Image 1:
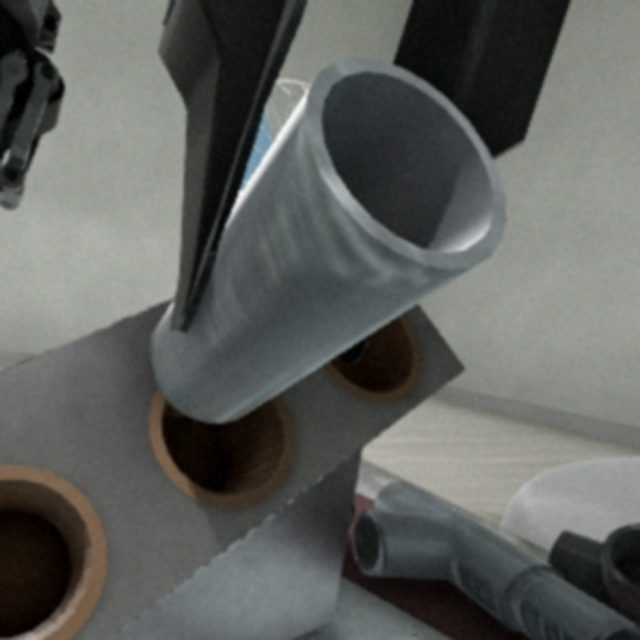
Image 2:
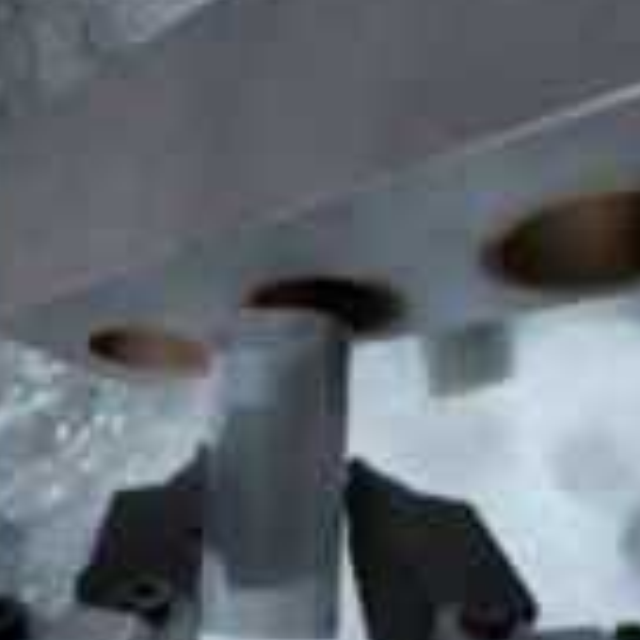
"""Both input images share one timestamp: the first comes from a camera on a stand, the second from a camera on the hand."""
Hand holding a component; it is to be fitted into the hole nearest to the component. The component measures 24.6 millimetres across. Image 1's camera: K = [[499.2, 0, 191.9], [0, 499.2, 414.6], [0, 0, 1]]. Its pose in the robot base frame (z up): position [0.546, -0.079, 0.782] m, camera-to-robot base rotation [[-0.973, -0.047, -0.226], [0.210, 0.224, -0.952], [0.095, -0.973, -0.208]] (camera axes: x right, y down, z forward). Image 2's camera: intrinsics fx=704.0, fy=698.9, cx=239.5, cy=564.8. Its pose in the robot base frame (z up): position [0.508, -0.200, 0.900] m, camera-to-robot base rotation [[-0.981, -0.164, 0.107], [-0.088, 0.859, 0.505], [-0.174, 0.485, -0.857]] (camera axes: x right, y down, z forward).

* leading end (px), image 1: [209, 362]
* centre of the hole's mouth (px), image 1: [225, 428]
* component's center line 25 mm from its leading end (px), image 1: [272, 299]
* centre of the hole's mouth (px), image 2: [320, 310]
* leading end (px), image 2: [281, 334]
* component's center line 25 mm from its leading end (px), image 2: [275, 474]
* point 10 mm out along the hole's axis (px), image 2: [316, 361]
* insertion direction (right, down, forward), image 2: [0.07, -1.00, 0.05]
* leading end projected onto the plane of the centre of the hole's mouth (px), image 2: [285, 285]
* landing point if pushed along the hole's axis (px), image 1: [194, 380]
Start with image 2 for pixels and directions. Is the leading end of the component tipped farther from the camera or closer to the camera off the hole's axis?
closer
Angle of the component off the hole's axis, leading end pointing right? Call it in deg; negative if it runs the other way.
-1
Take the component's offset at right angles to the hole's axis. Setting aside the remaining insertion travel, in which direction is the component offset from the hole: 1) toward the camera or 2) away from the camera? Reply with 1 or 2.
1
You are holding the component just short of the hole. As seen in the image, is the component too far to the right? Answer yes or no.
No
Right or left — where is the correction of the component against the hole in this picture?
Right
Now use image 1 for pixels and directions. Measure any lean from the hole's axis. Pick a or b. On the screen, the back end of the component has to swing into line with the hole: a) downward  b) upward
b
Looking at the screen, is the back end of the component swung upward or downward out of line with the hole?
downward
